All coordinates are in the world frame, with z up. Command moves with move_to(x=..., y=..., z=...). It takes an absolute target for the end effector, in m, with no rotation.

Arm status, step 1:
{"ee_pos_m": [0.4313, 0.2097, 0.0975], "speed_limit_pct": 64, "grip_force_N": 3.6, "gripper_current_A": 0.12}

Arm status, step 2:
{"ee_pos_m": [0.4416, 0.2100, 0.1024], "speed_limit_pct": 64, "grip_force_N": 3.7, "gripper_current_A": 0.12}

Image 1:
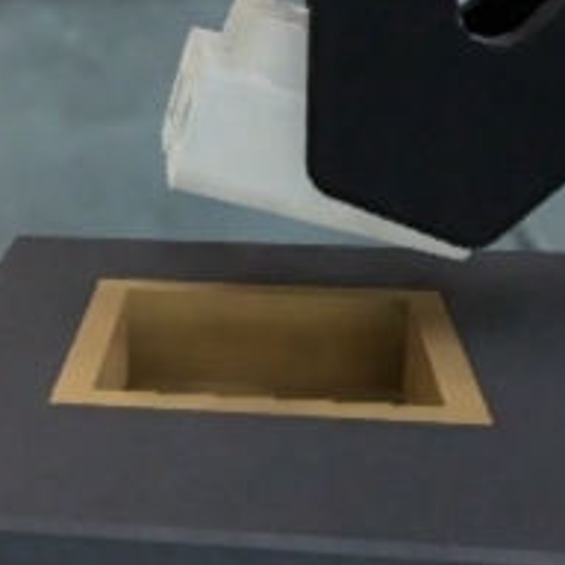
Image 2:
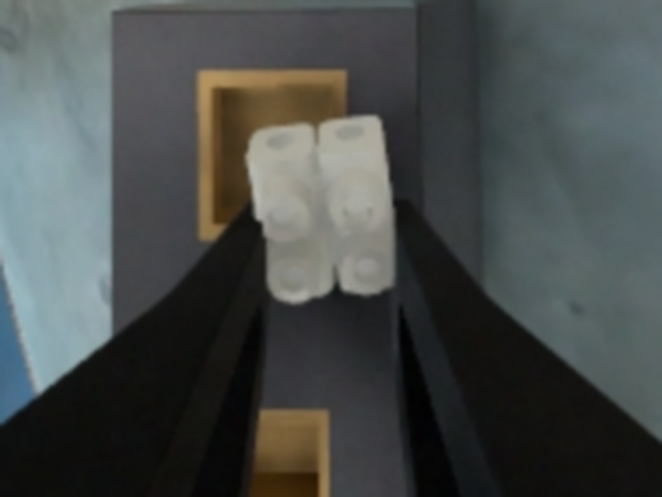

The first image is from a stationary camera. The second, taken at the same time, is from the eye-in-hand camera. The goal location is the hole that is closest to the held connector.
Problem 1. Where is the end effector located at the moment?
[0.4416, 0.2100, 0.1024]

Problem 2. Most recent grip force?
3.7 N

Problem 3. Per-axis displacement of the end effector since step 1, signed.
[0.0103, 0.0003, 0.0049]
